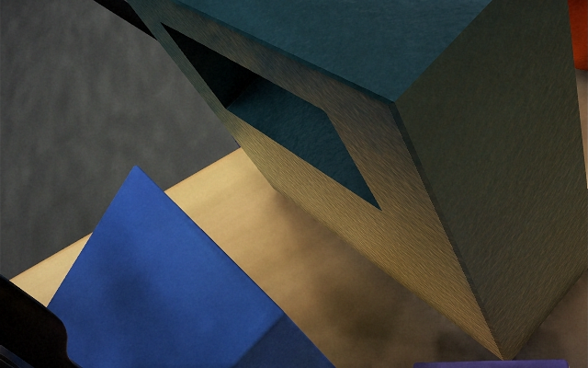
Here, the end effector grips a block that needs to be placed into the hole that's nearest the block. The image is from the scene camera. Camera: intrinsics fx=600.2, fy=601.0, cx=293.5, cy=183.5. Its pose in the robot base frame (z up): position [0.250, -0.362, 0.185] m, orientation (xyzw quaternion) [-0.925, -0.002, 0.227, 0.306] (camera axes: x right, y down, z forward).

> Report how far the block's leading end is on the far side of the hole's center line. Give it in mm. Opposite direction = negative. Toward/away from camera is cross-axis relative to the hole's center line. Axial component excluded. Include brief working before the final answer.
Leading end at (232, 261), hole at (262, 109)
Gap along the axis ≈ 34.8 mm
Pushed straight in, it lands at (319, 170)
Its miss has a component of 3.4 px away from the camera
Scale that way ≈ 0.76 px/mm
Offset = 3.4 / 0.76 = 4.5 mm
Final answer: +4.5
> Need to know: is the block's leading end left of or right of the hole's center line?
Right
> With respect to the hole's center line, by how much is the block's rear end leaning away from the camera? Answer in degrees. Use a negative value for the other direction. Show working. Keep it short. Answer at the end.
If it were straight, the block would be seen about 90° from end-on
It's seen about 89° from end-on
Its rear end leans 90 - 89 = 1° towards the camera, so its leading end points away from the camera
Final answer: -1
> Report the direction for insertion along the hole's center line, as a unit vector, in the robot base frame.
[0.64, 0.77, 0.00]
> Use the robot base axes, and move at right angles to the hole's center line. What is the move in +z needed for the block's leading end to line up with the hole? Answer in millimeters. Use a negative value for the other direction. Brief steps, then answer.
Move right ≈ -22.8 mm, along [0.52, -0.44, -0.73]
Move away from the camera ≈ -4.5 mm, along [-0.56, 0.47, -0.68]
z: -22.8 × -0.73 + -4.5 × -0.68 = 19.7 mm
Final answer: +19.7
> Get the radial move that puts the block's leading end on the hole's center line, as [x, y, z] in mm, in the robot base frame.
[-9.3, 7.8, 19.8]
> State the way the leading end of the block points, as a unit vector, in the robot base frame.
[0.65, 0.76, -0.03]
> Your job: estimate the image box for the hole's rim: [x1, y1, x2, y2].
[158, 20, 382, 212]
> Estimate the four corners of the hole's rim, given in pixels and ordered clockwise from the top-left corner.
(158, 20), (324, 110), (382, 212), (225, 108)
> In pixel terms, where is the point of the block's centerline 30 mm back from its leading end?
(149, 342)
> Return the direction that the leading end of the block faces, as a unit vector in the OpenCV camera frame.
[0.71, -0.69, 0.18]
